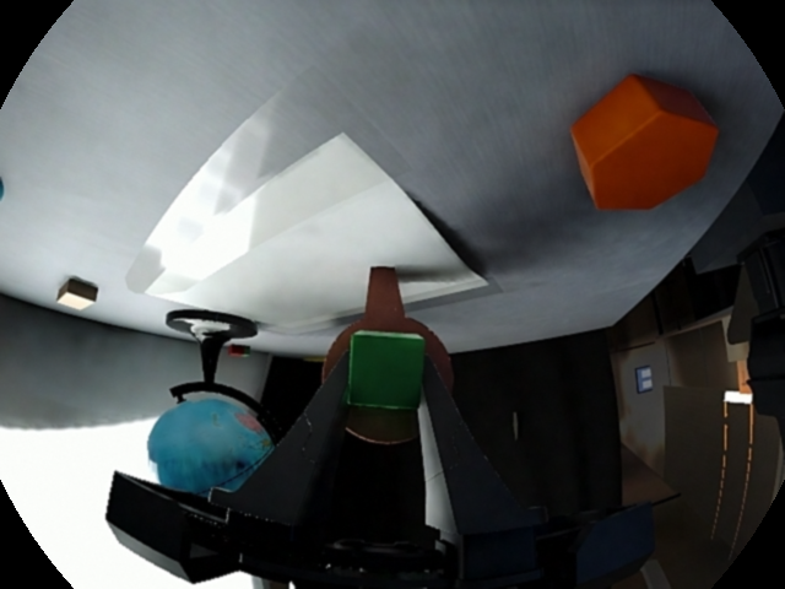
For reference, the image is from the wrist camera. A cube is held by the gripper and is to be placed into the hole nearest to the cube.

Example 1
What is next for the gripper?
Swing the cube's tail end 13° toward the top of the picture, pivoting on its leading end. Turn it 7° counterclockwise, as seen from its tail end. Shift the cube 7.3 mm toward the bottom of the picture. Then slide it straight in.
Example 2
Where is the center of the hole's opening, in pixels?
(387, 378)
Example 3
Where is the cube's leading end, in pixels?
(387, 361)
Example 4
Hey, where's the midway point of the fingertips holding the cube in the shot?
(389, 356)
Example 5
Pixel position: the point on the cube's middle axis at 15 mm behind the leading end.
(386, 367)
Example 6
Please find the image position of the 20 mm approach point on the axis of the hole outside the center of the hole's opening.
(387, 377)
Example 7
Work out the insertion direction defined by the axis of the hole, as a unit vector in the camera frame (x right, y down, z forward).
[-0.01, 0.30, 0.95]
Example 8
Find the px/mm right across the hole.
2.1
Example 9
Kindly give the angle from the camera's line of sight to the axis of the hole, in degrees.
2
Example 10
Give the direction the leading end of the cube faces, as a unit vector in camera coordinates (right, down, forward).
[0.00, 0.07, 1.00]
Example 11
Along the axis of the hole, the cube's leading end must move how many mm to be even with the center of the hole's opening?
Unclear when looking along the axis: about 1 to 16 mm. A look from the side would help.
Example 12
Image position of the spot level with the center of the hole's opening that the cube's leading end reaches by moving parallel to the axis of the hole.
(387, 363)
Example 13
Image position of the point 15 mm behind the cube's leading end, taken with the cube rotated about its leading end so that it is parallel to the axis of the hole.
(387, 358)
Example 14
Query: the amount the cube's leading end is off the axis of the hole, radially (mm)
7.3
